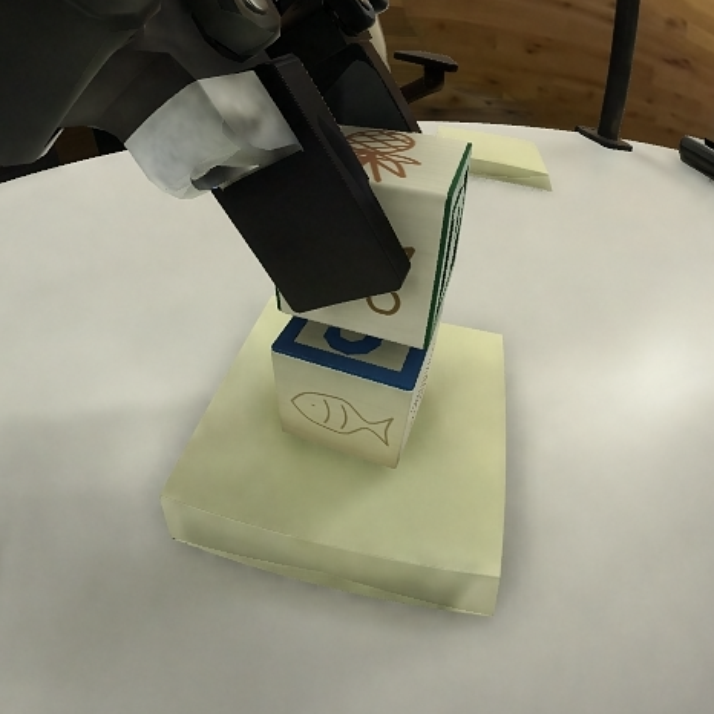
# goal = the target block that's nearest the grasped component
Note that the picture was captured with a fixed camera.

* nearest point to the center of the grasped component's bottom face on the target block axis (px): (365, 296)
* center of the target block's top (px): (364, 321)
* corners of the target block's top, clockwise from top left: (325, 270), (445, 298), (414, 390), (268, 347)
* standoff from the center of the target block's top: 6.4 mm
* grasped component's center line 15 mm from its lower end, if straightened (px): (377, 222)
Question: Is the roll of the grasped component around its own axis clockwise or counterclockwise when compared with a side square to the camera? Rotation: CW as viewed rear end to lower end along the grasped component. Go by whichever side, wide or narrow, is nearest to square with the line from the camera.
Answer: clockwise
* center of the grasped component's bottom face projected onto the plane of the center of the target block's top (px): (371, 311)
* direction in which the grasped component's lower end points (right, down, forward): [0.06, 0.72, 0.69]
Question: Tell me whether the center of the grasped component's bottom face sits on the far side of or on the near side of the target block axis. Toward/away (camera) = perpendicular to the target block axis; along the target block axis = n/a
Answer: far side
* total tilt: 1°
